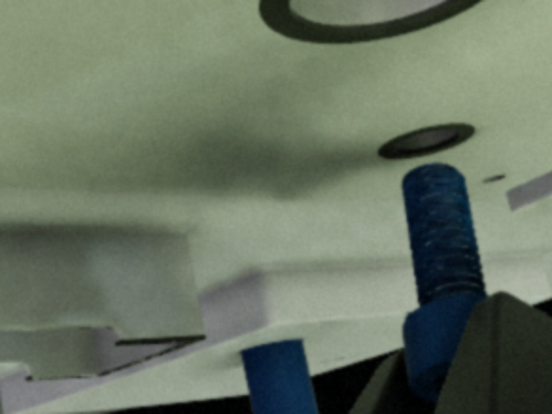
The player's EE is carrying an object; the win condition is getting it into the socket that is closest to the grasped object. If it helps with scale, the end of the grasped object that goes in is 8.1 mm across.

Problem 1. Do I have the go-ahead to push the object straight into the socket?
No. Tilt the object's rear end 4 degrees right and 22 degrees to the far side, pivoting on its leading end. Then slide it straight in.

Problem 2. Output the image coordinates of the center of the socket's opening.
[426, 142]

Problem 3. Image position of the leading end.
[433, 181]

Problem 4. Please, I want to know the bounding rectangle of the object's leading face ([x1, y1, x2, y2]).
[401, 162, 464, 200]

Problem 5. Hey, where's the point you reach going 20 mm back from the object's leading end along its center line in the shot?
[455, 318]

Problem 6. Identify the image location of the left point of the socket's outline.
[392, 150]

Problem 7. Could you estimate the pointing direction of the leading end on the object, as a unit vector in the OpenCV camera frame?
[-0.11, -0.70, 0.71]

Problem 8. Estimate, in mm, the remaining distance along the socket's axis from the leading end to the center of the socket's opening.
5 mm

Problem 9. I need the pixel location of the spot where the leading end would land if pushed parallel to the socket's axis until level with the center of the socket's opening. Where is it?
[423, 143]

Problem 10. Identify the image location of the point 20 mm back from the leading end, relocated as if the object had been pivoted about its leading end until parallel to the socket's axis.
[471, 333]

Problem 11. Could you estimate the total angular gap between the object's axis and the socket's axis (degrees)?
23 degrees

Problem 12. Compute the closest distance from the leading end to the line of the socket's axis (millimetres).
1 mm
